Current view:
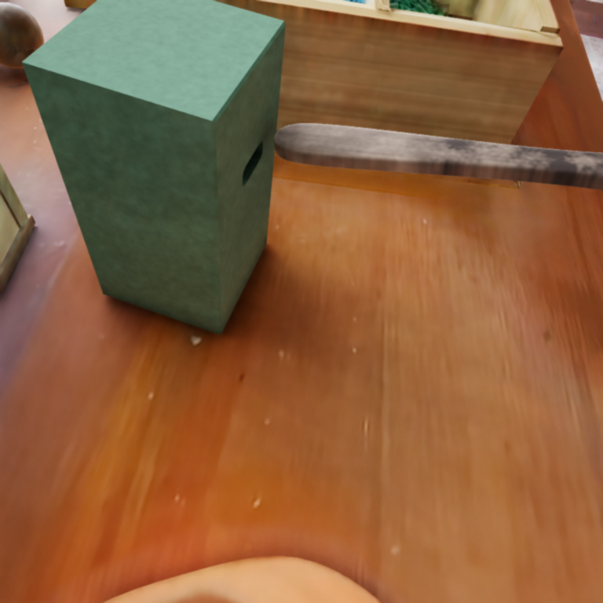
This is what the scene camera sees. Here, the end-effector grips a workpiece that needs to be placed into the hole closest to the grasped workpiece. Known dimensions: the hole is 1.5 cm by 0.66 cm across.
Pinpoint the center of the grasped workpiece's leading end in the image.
(276, 140)

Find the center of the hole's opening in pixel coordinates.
(252, 163)

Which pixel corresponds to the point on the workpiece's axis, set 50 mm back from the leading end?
(463, 158)

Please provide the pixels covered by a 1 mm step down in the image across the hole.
3.8

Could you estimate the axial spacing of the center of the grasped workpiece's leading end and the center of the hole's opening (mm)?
3 mm

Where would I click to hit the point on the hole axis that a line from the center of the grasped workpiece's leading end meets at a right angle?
(264, 166)

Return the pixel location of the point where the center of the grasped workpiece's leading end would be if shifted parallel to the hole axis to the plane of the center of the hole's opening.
(264, 136)

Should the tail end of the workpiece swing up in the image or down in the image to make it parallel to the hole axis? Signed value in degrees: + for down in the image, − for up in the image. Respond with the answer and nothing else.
10

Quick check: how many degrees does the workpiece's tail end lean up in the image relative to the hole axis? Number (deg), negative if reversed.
10

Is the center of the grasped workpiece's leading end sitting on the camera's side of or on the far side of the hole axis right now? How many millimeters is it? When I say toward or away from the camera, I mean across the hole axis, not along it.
far side, 5 mm

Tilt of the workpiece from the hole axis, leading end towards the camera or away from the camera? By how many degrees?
away, 9 degrees

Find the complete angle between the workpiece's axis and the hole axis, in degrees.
14 degrees
